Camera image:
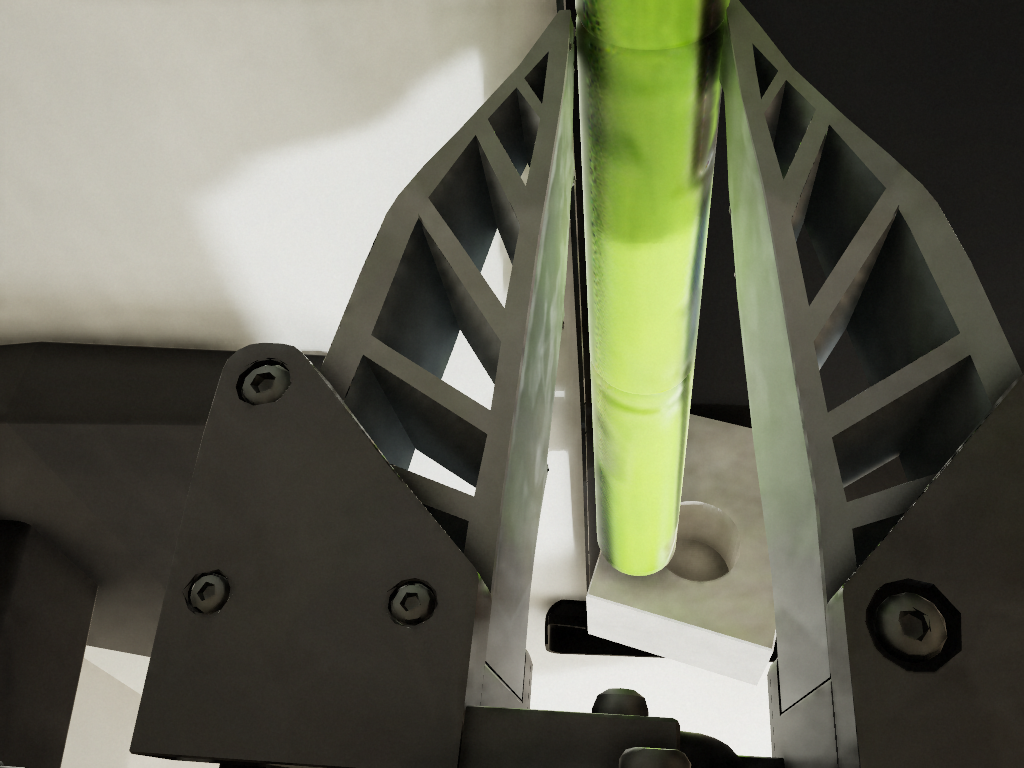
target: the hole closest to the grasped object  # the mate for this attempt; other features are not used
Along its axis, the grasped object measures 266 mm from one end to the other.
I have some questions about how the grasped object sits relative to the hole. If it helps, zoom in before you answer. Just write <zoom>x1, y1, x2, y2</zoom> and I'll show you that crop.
<zoom>460, 340, 790, 670</zoom>
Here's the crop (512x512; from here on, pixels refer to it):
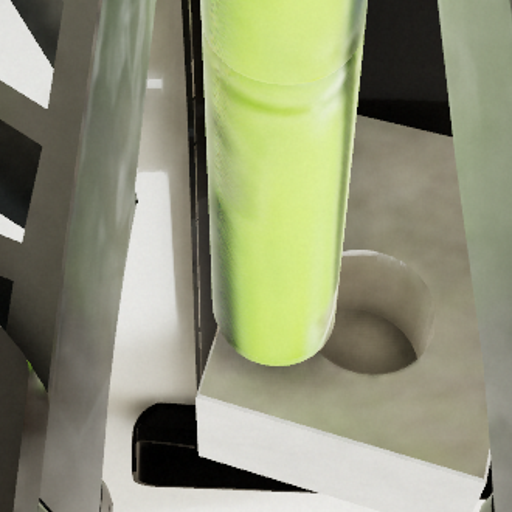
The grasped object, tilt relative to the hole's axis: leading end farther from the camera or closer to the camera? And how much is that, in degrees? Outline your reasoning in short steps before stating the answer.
If it were straight, the grasped object would be seen about 25° from end-on
It's seen about 29° from end-on
Its back end leans 29 - 25 = 4° farther from the camera, so its leading end points closer to the camera
Final answer: Closer, 4 degrees
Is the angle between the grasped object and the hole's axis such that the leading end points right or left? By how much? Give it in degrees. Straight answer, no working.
Right, 1 degree
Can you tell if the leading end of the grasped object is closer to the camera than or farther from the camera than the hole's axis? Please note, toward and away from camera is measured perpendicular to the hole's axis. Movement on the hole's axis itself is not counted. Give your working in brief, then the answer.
Leading end at (275, 315), hole at (366, 310)
Gap along the axis ≈ 3.2 mm
Pushed straight in, it lands at (274, 323)
Its miss has a component of 27.9 px closer to the camera
Scale that way ≈ 5.78 px/mm
Offset = 27.9 / 5.78 = 4.8 mm
Final answer: Closer
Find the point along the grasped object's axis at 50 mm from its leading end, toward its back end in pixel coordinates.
(281, 126)
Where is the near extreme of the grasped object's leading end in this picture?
(266, 368)
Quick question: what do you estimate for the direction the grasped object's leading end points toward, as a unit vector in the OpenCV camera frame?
[0.09, 0.63, 0.77]
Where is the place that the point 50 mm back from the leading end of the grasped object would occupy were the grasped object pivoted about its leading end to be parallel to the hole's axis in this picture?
(286, 150)
